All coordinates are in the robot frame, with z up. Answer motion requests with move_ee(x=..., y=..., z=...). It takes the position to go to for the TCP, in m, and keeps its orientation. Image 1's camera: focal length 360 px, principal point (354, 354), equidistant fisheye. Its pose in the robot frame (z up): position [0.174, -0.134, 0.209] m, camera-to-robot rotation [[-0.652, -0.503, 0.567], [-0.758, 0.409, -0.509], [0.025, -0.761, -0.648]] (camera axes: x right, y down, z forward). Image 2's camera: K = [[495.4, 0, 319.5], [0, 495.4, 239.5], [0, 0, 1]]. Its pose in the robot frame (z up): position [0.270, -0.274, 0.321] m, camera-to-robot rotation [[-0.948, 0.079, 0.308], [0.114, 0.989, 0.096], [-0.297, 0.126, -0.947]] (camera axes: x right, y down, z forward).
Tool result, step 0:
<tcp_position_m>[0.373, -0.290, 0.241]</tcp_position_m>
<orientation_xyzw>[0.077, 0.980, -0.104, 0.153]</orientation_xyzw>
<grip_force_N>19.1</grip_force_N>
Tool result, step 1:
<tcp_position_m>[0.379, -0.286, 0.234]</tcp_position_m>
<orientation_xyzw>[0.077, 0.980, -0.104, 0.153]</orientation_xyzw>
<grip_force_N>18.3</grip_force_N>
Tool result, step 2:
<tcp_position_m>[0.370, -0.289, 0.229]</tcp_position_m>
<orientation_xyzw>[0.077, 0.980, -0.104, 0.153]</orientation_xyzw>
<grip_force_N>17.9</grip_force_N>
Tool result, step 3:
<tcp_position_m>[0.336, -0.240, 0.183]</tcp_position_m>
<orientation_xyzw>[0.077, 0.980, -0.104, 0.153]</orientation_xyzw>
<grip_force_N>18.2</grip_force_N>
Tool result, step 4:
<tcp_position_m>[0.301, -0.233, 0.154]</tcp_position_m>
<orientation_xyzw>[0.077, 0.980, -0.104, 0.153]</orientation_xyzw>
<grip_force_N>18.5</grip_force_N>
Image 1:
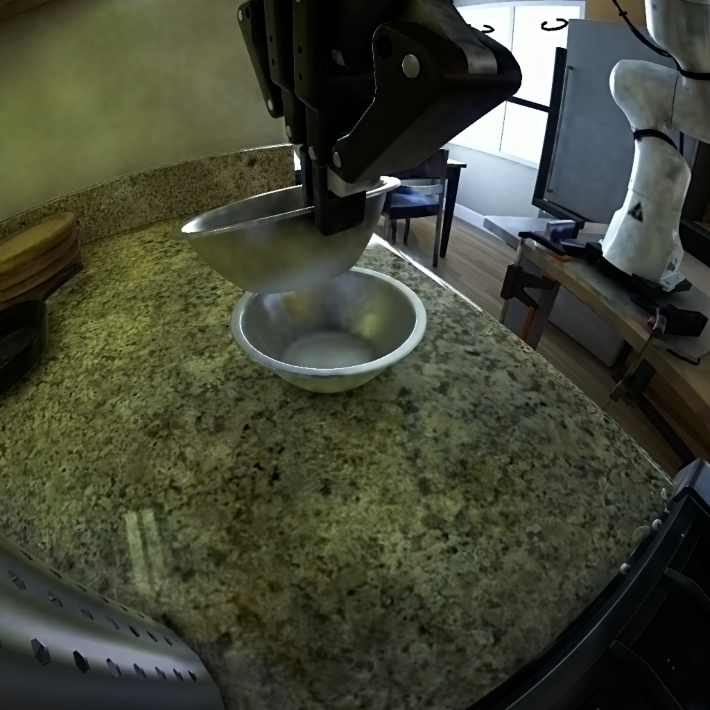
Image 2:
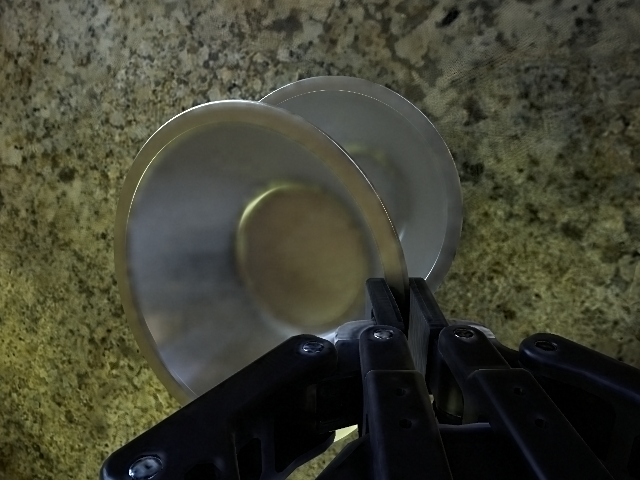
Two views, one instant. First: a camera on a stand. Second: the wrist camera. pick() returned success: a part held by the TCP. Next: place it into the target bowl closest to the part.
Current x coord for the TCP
0.301 m
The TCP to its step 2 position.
move_ee(x=0.370, y=-0.289, z=0.229)
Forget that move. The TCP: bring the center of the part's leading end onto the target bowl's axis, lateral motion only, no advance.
move_ee(x=0.296, y=-0.252, z=0.154)
